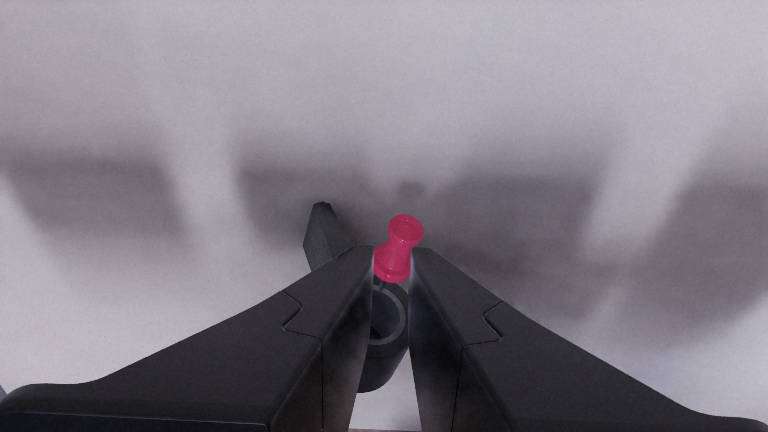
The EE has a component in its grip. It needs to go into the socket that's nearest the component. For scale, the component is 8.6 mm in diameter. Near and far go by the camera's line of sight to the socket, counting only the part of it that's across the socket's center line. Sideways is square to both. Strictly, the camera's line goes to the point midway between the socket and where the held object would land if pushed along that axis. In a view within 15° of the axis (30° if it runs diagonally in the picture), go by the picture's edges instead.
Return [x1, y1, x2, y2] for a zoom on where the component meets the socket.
[280, 230, 460, 410]
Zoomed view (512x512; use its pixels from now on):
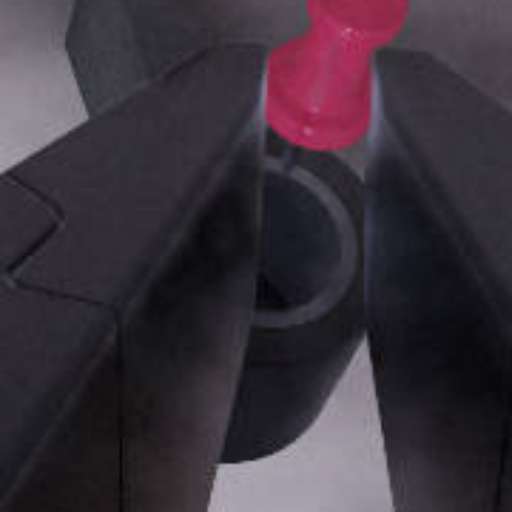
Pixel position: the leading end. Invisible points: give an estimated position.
[280, 181]
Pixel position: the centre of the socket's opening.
[262, 237]
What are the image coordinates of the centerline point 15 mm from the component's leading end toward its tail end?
[329, 65]
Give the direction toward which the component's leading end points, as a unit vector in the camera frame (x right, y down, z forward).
[-0.24, 0.63, 0.74]
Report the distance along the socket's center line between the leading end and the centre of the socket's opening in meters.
0.001 m
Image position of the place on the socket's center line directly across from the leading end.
[265, 230]
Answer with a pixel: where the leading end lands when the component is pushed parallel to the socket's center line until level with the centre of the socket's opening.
[276, 189]
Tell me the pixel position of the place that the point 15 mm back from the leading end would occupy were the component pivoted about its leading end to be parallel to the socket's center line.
[332, 67]
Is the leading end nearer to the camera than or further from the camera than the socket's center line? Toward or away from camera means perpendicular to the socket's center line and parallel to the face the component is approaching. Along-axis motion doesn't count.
Further
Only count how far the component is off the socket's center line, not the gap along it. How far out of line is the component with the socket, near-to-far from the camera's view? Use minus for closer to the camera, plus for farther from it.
+5 mm
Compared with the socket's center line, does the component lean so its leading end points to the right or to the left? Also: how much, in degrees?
Right, 1 degree
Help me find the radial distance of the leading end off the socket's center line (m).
0.005 m
